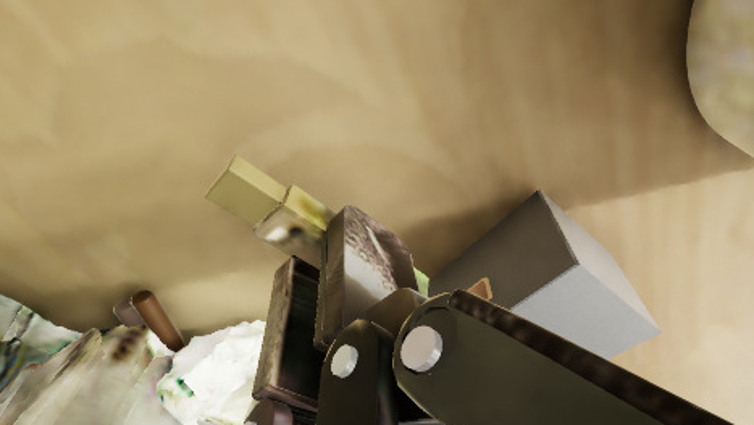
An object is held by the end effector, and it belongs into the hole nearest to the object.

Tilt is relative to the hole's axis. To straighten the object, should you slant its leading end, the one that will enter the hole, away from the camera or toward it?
toward
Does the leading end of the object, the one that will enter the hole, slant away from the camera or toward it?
away
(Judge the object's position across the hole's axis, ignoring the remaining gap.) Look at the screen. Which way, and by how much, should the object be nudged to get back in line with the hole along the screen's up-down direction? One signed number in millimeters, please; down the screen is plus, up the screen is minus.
-7 mm
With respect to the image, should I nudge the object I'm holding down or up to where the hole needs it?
up
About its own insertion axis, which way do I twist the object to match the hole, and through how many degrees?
Counterclockwise, through 13 degrees.
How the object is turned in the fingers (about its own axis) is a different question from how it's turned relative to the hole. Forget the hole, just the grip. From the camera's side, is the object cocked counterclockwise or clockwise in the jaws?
clockwise
